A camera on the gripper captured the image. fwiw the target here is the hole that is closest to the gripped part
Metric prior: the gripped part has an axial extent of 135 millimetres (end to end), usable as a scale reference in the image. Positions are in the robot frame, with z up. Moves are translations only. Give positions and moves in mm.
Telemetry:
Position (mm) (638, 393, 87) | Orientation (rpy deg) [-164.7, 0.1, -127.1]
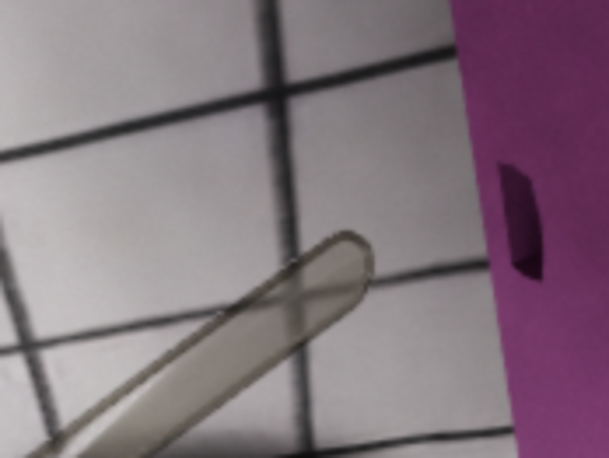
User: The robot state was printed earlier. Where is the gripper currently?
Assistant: (638, 393, 87)
